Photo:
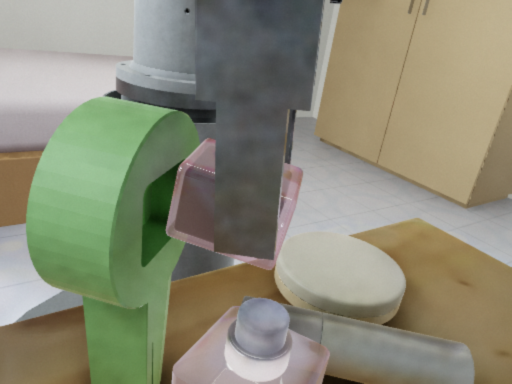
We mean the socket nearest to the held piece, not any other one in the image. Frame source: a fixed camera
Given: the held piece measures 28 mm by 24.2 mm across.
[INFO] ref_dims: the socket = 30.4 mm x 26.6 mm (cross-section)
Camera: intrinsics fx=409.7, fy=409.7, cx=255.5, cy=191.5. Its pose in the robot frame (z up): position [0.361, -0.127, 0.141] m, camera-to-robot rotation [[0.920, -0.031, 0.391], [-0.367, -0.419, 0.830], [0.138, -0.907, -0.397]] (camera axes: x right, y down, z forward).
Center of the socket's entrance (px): [165, 210]
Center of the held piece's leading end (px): [186, 183]
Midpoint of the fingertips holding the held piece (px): [256, 217]
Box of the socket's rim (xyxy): [140, 156, 187, 271]
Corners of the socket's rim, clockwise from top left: [143, 188], [187, 156], [182, 226], [140, 271]
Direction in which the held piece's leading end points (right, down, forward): [-0.95, -0.32, 0.05]
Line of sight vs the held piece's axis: 77.4°
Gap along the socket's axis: 5.1 mm
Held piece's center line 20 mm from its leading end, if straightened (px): [248, 197]
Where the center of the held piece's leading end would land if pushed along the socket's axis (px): [171, 180]
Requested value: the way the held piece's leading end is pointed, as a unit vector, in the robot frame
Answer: [-0.84, 0.52, 0.13]
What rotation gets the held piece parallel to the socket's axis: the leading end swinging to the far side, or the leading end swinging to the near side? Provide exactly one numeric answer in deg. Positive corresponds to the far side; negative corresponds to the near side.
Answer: 6.5
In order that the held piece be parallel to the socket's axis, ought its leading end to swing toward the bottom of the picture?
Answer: Yes
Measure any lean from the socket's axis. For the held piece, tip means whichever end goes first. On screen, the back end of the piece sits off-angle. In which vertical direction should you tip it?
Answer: Up
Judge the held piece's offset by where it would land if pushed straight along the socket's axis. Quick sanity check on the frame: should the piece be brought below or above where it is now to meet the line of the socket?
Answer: Below
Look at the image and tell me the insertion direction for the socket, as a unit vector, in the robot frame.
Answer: [-0.82, 0.58, 0.00]
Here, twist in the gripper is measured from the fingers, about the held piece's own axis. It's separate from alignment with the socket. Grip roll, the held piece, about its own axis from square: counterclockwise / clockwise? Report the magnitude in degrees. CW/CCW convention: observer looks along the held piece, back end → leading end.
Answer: 3.2° counterclockwise
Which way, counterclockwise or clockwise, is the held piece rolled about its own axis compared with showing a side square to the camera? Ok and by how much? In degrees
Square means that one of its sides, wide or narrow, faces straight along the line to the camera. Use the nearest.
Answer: 28.4° counterclockwise
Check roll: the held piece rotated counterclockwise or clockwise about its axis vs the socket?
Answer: Counterclockwise
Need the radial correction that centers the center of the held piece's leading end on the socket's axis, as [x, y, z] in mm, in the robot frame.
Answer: [-1.7, -2.4, -9.2]
